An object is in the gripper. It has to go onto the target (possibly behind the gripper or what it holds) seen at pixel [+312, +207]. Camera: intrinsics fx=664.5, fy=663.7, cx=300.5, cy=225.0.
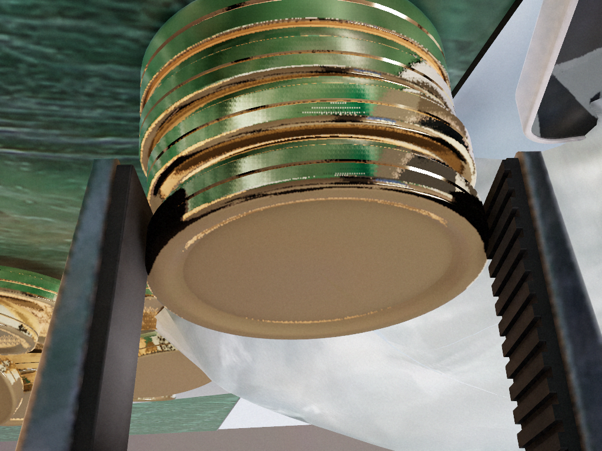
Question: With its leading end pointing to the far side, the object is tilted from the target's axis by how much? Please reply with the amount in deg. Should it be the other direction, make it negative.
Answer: +8

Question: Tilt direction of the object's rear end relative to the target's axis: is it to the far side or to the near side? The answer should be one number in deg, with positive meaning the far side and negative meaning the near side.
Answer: -8
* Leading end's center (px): (314, 235)
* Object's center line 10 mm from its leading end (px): (318, 275)
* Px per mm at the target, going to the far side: 1.8
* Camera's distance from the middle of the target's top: 15.1 cm
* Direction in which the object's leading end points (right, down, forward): [-0.07, -0.86, 0.50]
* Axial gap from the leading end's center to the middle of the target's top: 6.8 mm
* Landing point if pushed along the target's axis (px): (312, 208)
